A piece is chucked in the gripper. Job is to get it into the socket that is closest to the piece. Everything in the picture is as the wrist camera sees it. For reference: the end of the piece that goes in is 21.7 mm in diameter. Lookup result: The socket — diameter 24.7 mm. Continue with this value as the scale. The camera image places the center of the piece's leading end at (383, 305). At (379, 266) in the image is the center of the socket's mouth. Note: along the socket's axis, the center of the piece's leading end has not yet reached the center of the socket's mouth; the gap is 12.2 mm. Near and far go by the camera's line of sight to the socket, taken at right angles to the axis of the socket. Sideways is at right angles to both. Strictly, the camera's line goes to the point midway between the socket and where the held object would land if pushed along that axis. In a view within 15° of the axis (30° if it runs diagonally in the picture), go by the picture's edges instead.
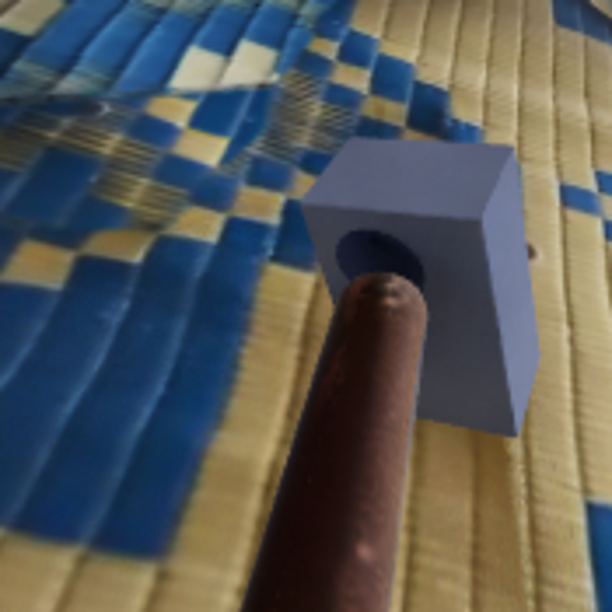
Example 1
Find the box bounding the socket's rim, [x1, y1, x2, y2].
[335, 229, 425, 302]
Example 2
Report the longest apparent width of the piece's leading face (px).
88 px
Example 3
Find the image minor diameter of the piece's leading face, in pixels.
68 px
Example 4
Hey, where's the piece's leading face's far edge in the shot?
(368, 335)
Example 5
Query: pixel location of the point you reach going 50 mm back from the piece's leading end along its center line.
(341, 493)
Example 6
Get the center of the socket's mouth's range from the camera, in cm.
18.0 cm
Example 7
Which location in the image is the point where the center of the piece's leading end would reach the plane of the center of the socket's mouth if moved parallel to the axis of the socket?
(402, 270)
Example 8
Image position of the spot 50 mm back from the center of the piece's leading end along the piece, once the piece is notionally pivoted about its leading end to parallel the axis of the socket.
(276, 502)
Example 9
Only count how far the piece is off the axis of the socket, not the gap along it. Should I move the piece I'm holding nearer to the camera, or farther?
I should move it farther.
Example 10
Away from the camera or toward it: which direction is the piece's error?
Toward the camera.
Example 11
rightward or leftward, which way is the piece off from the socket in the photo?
rightward
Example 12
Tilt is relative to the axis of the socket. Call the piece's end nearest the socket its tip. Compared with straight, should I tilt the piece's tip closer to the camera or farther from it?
Closer to the camera.
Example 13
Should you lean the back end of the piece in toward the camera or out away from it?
away
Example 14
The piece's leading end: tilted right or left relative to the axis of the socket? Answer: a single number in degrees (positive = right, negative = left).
-10
